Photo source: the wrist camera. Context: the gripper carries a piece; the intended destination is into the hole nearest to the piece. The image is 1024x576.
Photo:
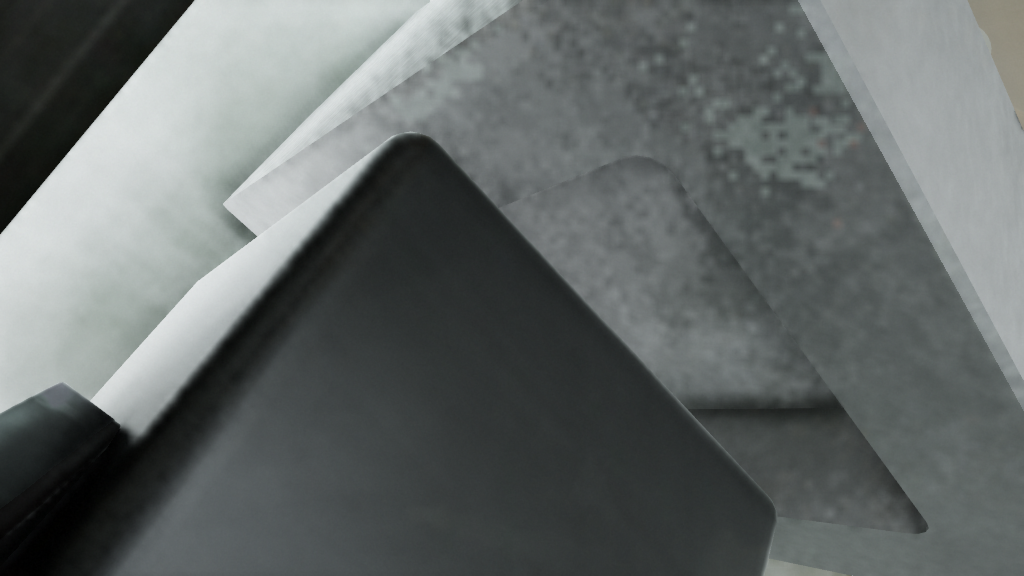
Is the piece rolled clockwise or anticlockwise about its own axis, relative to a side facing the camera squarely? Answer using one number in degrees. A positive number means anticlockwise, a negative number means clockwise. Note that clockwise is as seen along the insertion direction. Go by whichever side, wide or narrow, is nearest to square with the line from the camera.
-30
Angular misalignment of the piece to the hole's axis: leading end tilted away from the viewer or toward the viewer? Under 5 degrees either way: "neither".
neither
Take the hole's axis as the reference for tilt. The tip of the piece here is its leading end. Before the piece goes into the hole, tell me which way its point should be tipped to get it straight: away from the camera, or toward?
Toward
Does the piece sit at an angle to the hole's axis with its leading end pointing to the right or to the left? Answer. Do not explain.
Left
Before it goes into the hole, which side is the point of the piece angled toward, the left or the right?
It's angled toward the left.
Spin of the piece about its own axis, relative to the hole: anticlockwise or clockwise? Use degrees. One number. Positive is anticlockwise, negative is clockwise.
0
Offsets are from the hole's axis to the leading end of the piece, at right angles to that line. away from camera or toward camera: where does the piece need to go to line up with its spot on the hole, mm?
away from camera, 2 mm
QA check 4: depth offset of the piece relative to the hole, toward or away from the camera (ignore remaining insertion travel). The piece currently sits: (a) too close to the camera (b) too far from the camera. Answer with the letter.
a
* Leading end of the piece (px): [467, 374]
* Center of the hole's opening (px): [609, 386]
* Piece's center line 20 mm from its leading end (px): [404, 489]
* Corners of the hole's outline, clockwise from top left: [340, 257], [656, 150], [944, 547], [588, 490]
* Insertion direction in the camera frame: [0.47, -0.74, 0.48]
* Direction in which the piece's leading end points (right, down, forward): [0.41, -0.75, 0.53]
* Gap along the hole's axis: 11 mm
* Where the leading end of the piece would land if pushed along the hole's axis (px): [502, 318]
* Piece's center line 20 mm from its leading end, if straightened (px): [396, 486]
